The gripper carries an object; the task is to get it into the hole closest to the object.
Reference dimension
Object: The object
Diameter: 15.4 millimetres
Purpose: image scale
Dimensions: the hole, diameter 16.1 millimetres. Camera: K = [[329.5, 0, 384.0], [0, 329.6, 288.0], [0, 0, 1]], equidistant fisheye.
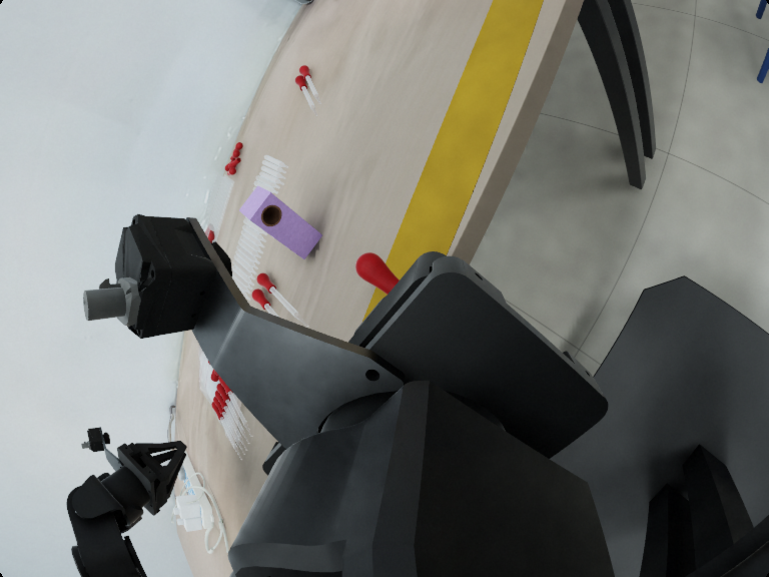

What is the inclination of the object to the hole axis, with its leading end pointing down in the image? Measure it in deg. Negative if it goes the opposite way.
-31

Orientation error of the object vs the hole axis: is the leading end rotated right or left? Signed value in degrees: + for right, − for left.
-20

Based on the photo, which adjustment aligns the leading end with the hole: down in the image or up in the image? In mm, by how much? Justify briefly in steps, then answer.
Leading end at [359, 257], hole at [271, 215]
Gap along the axis ≈ 128.0 mm
Pushed straight in, it lands at [277, 207]
Its miss has a component of 6.7 px up in the image
Scale that way ≈ 1.1 px/mm
Offset = 6.7 / 1.1 = 6.1 mm
Answer: down, 6.1 mm
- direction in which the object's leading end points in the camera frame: [-0.75, -0.65, 0.08]
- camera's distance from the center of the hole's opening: 29.2 cm
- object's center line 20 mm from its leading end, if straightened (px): [380, 271]
